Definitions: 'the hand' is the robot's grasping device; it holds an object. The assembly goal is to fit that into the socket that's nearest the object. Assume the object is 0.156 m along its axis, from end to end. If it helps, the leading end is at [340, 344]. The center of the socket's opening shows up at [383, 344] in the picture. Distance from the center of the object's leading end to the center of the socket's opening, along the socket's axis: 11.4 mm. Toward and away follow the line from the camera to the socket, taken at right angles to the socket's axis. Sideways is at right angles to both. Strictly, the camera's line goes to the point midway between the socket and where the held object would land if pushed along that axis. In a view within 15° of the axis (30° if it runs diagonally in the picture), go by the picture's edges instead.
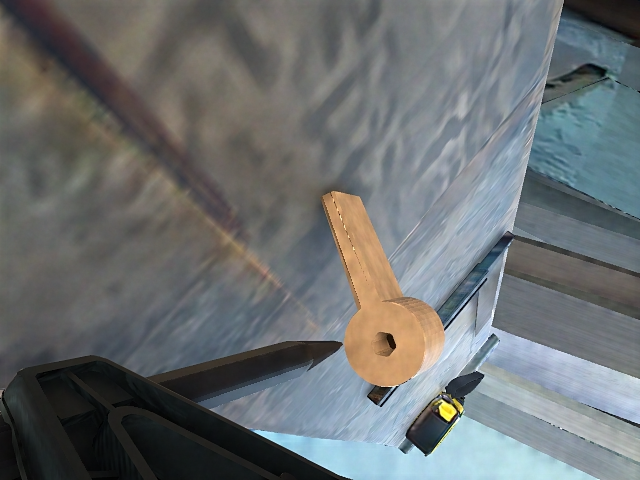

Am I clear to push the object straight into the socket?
No. Swing the object's rear end 3.8 degrees toward the camera, pivoting on its leading end. Move the object 3.2 mm down in the image and 5.6 mm toward the camera. Then slide it straight in.
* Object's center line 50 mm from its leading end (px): [211, 384]
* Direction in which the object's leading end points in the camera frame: [0.45, 0.00, 0.90]
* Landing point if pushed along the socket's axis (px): [358, 338]
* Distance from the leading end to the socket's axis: 6.4 mm
